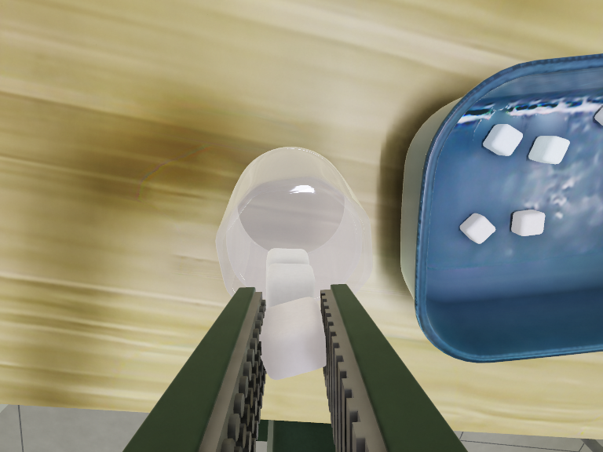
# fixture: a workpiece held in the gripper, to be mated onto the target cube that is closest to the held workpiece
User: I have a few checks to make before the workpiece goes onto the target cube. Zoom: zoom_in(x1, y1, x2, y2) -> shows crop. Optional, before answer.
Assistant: zoom_in(180, 260, 350, 430)
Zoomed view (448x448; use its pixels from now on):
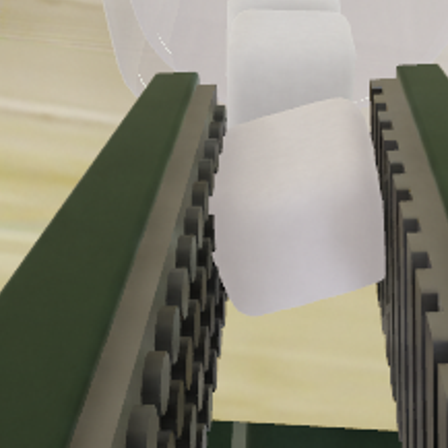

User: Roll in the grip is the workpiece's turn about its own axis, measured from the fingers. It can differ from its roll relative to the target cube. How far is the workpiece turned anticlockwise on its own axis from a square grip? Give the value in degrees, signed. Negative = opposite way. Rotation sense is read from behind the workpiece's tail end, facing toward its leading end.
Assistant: 15.1

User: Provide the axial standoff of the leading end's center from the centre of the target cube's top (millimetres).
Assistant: 13.2 mm

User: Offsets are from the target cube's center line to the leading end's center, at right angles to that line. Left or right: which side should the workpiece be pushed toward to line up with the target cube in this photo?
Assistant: left

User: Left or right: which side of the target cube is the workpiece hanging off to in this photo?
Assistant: right

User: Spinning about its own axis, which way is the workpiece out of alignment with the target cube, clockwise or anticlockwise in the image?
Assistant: It's out anticlockwise.

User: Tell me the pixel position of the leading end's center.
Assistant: [299, 152]

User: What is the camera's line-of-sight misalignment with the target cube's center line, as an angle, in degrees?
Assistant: 31.1°

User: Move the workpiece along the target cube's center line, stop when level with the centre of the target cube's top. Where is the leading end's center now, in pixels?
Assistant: [296, 90]

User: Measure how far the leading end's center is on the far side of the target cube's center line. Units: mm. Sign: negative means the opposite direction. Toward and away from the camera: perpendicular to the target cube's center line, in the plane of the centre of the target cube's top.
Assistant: -2.1

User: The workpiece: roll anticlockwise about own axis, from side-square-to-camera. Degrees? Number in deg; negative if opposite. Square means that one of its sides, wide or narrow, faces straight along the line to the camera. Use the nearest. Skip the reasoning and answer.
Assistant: 16.6

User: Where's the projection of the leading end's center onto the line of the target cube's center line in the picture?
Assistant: [293, 169]

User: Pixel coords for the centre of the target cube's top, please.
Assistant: [291, 105]
